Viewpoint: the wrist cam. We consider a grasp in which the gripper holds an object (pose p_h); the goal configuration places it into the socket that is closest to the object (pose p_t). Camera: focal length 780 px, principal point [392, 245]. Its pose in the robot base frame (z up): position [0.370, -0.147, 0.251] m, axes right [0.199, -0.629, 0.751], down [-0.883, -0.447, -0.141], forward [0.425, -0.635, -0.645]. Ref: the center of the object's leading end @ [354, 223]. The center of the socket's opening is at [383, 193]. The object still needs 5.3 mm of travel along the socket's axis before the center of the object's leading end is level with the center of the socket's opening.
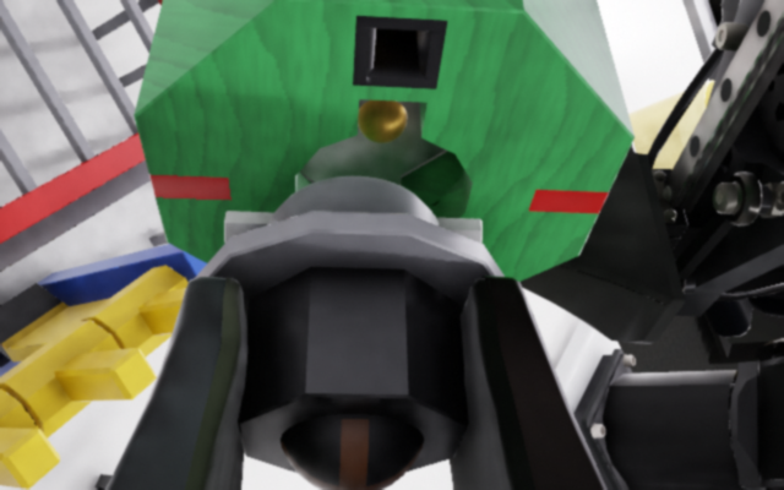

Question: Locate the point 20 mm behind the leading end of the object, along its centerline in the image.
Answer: [353, 350]

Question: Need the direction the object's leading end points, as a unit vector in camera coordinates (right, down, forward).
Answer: [-0.02, -0.82, 0.57]

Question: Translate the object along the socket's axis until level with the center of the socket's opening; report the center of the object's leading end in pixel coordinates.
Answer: [354, 194]

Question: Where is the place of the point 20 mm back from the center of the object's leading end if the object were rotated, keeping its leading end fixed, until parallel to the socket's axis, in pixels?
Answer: [352, 348]

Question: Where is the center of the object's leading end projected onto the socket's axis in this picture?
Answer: [384, 222]

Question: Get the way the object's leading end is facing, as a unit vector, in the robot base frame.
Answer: [0.96, 0.02, -0.27]

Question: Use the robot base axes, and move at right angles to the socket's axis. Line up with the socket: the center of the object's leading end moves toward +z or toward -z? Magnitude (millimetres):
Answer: +z, 3.1 mm

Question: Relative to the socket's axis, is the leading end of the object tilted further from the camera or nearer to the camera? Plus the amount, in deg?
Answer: nearer, 1°

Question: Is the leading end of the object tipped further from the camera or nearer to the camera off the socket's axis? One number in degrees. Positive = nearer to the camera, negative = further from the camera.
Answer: 1

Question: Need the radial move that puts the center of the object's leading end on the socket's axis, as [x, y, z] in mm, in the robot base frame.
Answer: [0.9, -2.7, 3.1]

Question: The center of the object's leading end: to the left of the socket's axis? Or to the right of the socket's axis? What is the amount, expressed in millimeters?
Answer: left, 4.2 mm

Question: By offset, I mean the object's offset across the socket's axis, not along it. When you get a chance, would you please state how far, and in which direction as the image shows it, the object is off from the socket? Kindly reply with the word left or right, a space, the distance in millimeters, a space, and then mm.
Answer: left 4.2 mm
